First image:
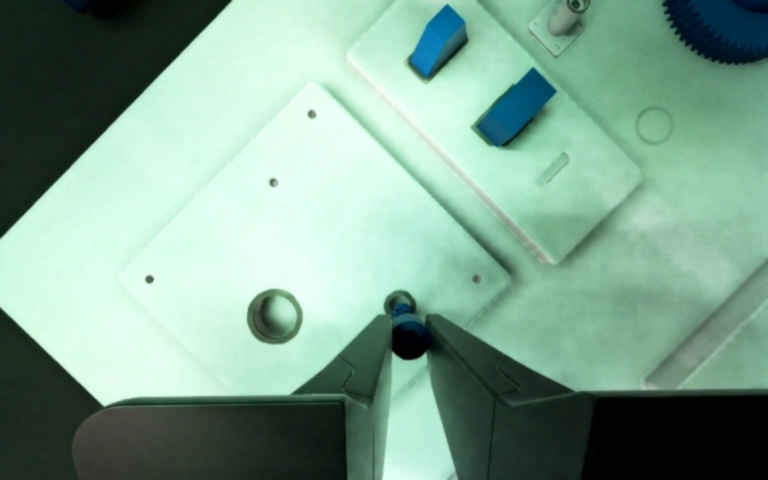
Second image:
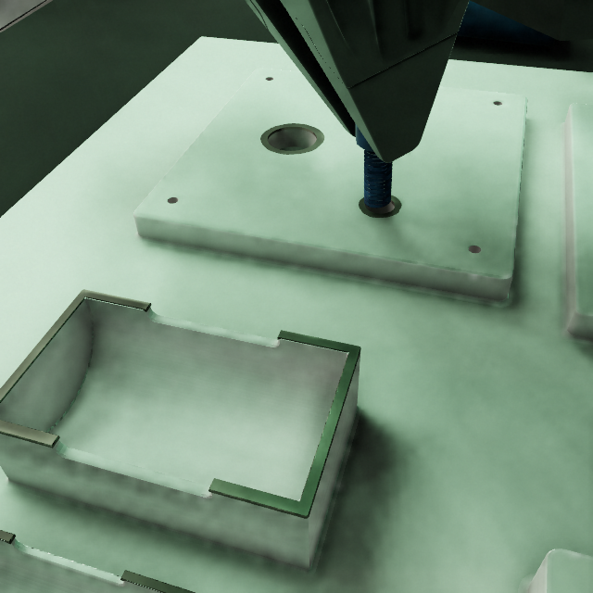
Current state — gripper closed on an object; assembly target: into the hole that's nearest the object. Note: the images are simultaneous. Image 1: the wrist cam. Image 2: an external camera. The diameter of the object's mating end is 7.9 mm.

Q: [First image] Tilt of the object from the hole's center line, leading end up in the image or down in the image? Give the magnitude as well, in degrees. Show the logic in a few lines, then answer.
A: Leading end at [402, 312]
20 mm back along its center line: [407, 331]
If it were straight, that would be at [406, 327]
The difference has a component of 3.8 px down in the image
At about 3.07 px/mm, that's 3.8 / 3.07 = 1.2 mm
Its back end leans asin(1.2 / 20) = 3° that way, so its leading end points up in the image
Answer: 3° up
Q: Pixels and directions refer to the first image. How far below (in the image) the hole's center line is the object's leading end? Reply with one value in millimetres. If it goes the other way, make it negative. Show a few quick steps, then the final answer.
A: Leading end at [402, 312], hole at [399, 306]
Gap along the axis ≈ 2.8 mm
Pushed straight in, it lands at [402, 311]
Its miss has a component of 4.3 px down in the image
Scale that way ≈ 2.54 px/mm
Offset = 4.3 / 2.54 = 1.7 mm
Answer: 1.7
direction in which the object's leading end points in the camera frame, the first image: [-0.02, -0.09, 1.00]
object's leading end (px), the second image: [377, 200]
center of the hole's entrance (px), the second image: [379, 205]
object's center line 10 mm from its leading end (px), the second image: [378, 171]
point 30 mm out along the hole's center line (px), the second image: [387, 110]
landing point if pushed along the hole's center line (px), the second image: [376, 208]
